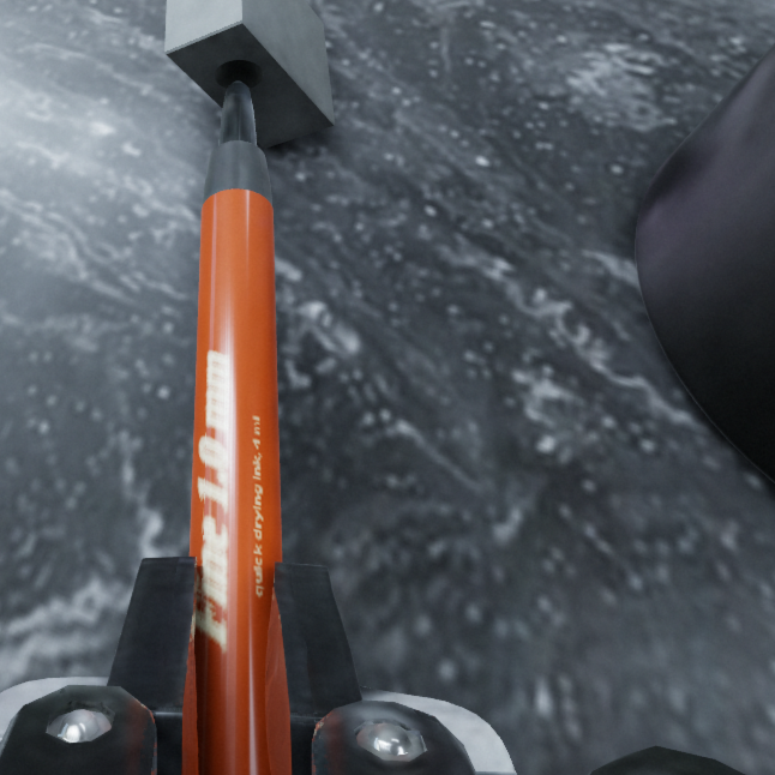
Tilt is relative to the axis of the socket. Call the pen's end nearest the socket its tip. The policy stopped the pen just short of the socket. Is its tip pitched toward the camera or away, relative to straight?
Its tip is pitched away from the camera.

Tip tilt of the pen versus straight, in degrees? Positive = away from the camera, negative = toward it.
+11°

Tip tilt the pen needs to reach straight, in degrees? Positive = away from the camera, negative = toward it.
-11°
